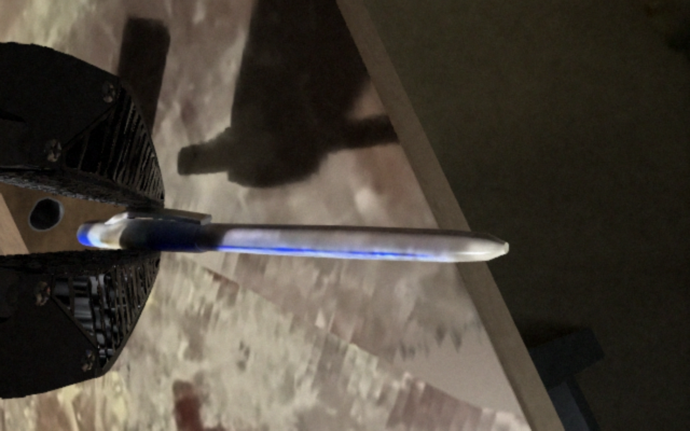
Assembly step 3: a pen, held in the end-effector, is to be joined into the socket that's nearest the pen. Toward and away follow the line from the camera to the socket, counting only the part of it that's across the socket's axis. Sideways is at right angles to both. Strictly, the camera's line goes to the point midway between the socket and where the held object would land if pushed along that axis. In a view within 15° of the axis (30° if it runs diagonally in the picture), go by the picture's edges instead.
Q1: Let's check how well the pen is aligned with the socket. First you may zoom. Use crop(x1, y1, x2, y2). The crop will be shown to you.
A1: crop(0, 140, 180, 320)
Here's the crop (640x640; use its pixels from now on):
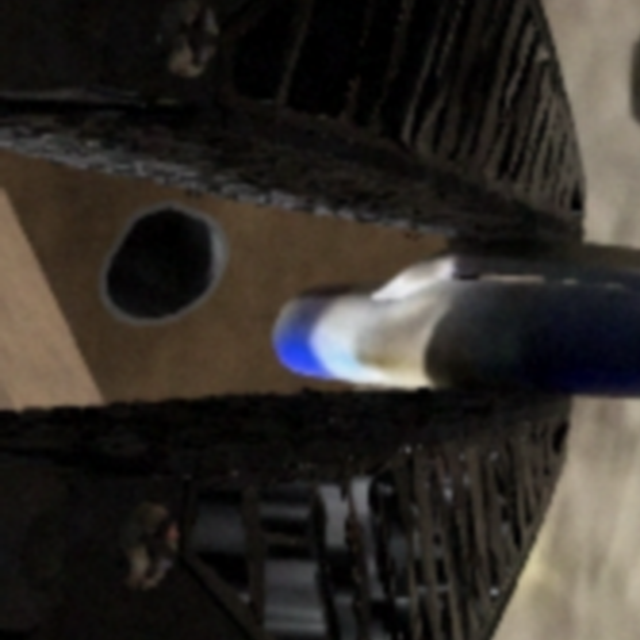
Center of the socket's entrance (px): (165, 267)
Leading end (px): (308, 328)
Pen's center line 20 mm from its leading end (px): (434, 334)
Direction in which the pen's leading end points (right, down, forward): [-0.79, -0.01, 0.61]
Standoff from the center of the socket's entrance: 19.0 mm
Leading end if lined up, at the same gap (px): (281, 325)
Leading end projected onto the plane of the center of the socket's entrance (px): (192, 270)
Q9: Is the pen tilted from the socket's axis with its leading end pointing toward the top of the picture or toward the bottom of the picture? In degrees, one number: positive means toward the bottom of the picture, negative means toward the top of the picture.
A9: 12.6
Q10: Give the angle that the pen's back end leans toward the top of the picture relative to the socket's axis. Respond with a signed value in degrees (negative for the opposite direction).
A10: 12.6
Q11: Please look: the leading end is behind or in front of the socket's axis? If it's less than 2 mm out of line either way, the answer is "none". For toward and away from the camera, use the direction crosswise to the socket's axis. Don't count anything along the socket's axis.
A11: Behind
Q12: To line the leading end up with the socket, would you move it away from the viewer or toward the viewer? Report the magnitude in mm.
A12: 2.8 mm toward
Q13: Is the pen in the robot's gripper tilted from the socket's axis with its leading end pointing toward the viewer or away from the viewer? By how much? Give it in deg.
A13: 10.5 degrees away
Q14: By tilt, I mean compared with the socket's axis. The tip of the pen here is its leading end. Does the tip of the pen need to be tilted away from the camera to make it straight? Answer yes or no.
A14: no
